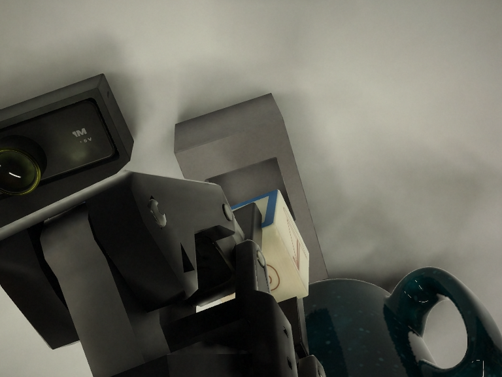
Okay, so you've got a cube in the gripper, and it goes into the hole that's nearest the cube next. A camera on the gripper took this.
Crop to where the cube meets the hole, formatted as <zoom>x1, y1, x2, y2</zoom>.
<zoom>170, 130, 380, 340</zoom>
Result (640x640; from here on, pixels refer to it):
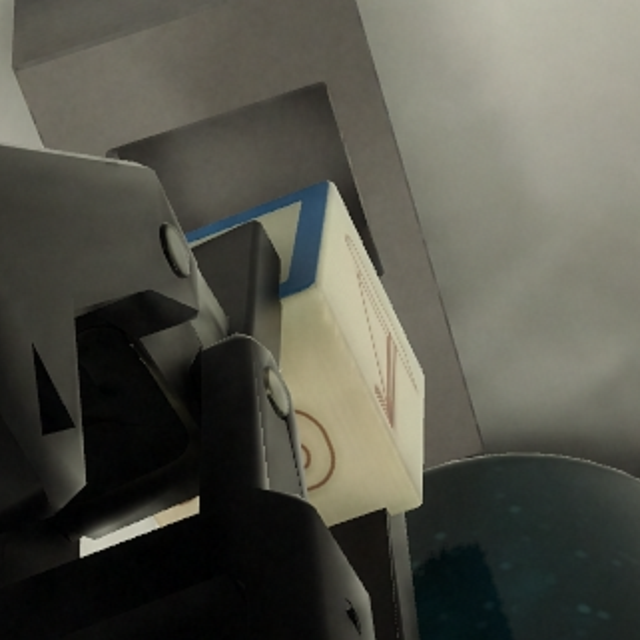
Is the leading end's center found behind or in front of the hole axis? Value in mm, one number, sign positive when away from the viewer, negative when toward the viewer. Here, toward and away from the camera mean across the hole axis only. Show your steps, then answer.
Leading end at (273, 317), hole at (248, 215)
Gap along the axis ≈ 26.7 mm
Pushed straight in, it lands at (250, 218)
Its miss has a component of 3.9 px away from the viewer
Scale that way ≈ 6.31 px/mm
Offset = 3.9 / 6.31 = 0.6 mm
Final answer: 0.6
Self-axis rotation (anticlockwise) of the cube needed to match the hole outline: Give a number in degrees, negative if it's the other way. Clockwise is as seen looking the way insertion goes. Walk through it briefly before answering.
Across its leading end, its midline runs from (169, 354) to (380, 278)
Matched to the hole, that would run from (163, 341) to (385, 292)
So it's rolled about 8° anticlockwise
Final answer: -8
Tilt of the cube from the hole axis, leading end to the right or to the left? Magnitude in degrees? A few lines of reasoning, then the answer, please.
Leading end at (273, 317)
10 mm back along its center line: (265, 355)
If it were straight, that would be at (283, 359)
The difference has a component of 15.7 px to the left
At about 8.28 px/mm, that's 15.7 / 8.28 = 1.9 mm
Its back end leans asin(1.9 / 10) = 11° that way, so its leading end points to the right
Final answer: Right, 11°
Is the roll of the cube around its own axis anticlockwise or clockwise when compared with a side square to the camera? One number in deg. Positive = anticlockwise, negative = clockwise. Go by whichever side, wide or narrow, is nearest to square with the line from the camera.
34
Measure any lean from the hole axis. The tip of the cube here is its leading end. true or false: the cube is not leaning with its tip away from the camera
false
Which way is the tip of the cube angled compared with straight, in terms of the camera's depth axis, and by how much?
Away from the camera, 6°
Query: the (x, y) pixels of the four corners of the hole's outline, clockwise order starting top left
(102, 151), (326, 79), (385, 275), (175, 341)
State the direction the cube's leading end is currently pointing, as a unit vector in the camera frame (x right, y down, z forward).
[0.10, -0.39, 0.92]
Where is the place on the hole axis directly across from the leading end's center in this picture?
(271, 313)
